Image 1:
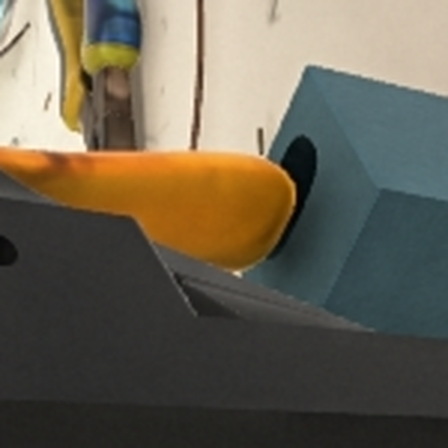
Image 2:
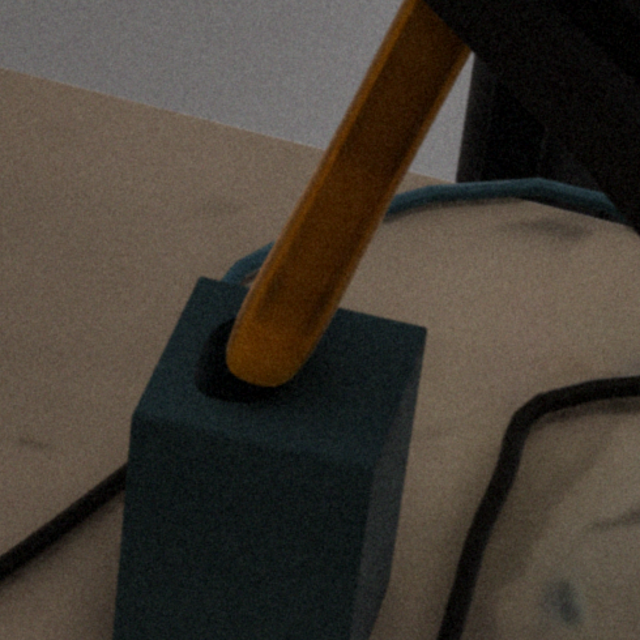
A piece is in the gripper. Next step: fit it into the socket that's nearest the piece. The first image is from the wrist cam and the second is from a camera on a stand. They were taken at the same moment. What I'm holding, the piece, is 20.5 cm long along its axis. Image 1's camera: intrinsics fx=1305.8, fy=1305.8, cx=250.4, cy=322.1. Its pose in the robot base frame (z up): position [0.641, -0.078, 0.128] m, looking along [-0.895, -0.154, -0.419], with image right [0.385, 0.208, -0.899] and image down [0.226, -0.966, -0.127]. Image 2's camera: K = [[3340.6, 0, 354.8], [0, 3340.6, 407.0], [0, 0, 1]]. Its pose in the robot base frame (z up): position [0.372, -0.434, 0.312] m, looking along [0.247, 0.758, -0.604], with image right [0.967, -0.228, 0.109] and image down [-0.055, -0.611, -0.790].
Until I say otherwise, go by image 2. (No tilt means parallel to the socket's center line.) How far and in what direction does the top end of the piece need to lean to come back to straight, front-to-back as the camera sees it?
2° toward the camera
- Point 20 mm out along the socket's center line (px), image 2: [260, 236]
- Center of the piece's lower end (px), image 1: [273, 218]
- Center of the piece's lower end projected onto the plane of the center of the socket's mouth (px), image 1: [281, 219]
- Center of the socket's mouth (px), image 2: [246, 359]
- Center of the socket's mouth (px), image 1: [285, 197]
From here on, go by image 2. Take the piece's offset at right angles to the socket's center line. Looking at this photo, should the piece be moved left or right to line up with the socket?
It should be moved left.
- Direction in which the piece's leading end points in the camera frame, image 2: [-0.41, 0.74, 0.54]
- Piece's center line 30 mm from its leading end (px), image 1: [104, 205]
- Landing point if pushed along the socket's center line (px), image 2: [255, 373]
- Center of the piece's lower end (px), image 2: [256, 365]
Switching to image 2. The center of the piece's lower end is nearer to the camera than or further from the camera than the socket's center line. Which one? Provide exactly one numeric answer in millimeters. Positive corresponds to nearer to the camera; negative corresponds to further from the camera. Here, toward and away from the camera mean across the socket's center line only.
2.9
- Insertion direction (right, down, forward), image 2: [-0.11, 0.79, 0.60]
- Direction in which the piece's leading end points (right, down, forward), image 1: [0.75, 0.00, 0.67]
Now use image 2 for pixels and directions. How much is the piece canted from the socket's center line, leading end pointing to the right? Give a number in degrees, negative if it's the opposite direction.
-18
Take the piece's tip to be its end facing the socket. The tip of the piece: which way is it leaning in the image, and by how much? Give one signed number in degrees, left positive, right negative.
18°
